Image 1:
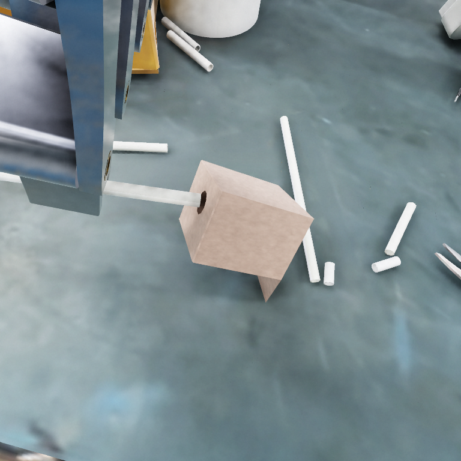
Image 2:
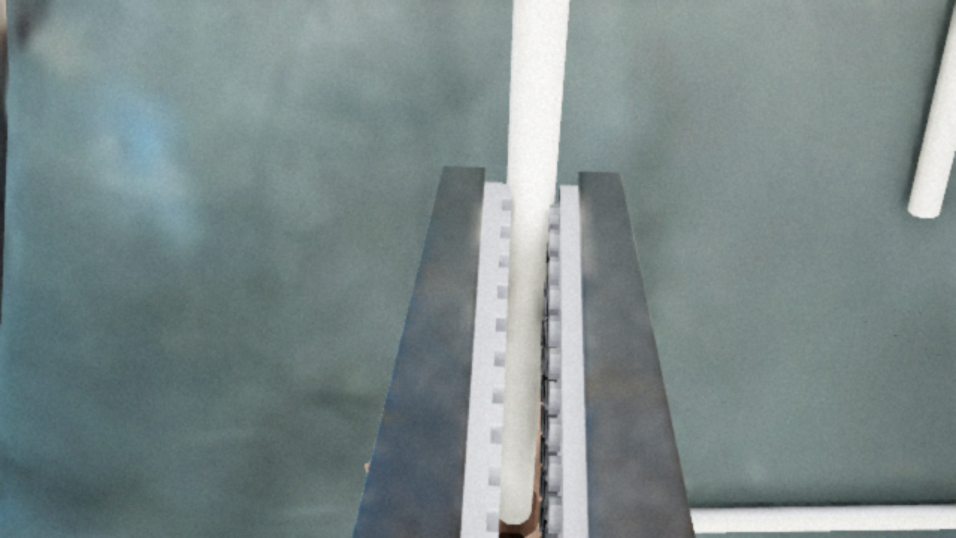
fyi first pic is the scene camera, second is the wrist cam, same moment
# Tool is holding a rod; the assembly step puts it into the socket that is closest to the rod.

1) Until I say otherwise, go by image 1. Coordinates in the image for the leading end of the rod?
(200, 200)
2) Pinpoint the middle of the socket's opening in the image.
(201, 202)
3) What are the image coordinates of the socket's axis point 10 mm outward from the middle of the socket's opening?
(177, 195)
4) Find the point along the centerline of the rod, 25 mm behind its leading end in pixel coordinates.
(134, 191)
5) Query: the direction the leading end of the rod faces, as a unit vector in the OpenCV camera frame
[0.98, 0.12, 0.16]
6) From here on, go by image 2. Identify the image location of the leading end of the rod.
(513, 510)
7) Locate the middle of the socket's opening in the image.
(510, 510)
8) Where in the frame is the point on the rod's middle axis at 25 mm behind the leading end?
(519, 393)
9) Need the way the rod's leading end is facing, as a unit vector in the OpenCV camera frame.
[-0.01, 0.78, 0.63]
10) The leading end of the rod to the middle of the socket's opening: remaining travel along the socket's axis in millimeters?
0.8 mm
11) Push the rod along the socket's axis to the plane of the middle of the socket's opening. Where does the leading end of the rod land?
(513, 512)
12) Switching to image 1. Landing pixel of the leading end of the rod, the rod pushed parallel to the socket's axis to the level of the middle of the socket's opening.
(202, 201)
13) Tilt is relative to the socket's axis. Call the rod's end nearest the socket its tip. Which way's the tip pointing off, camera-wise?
Toward the camera.
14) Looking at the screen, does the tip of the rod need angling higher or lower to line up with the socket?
Lower
